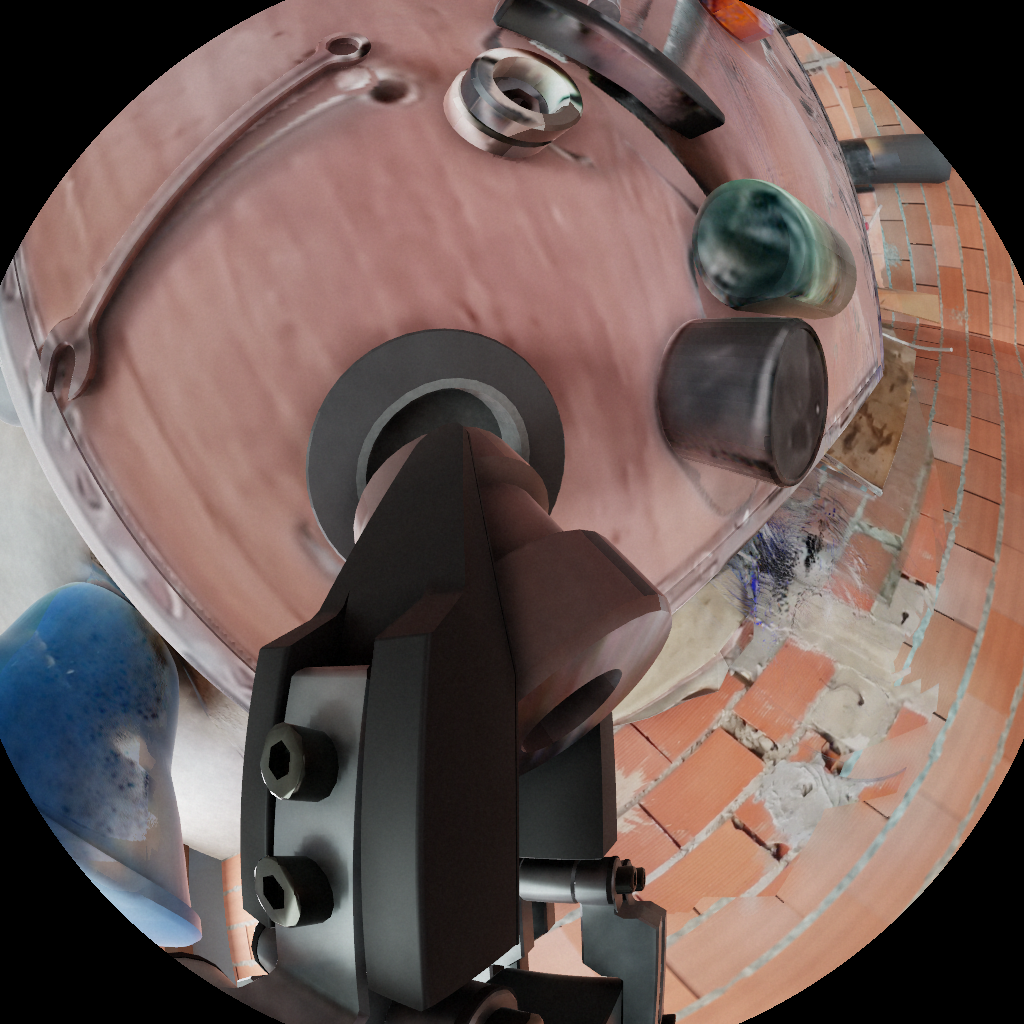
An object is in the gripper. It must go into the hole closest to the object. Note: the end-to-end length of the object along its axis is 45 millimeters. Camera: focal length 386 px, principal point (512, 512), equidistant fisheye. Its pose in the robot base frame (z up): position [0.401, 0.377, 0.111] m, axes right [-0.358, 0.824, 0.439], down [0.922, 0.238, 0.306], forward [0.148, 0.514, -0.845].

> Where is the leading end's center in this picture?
(438, 508)
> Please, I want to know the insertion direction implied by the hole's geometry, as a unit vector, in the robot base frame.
[0.00, 0.00, -1.00]
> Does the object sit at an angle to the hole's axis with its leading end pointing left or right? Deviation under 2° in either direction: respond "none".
Left
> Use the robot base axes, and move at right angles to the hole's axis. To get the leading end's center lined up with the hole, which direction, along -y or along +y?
+y
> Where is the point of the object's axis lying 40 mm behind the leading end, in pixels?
(574, 668)
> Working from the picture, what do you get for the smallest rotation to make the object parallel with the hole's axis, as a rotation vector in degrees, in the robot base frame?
[13, -10, 0]
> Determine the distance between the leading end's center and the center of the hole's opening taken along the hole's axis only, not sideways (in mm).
10.8 mm
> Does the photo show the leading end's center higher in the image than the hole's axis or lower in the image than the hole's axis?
Lower
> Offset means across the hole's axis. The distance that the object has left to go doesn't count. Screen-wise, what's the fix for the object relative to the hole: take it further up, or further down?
Take it further up on the screen.
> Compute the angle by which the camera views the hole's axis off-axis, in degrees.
21°
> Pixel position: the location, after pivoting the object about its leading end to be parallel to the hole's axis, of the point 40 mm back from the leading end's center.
(547, 624)
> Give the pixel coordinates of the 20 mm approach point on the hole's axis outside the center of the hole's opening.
(482, 495)
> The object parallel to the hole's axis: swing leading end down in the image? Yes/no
Yes
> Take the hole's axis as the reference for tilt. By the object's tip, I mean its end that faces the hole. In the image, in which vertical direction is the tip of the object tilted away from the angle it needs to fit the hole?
Up
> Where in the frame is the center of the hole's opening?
(448, 470)
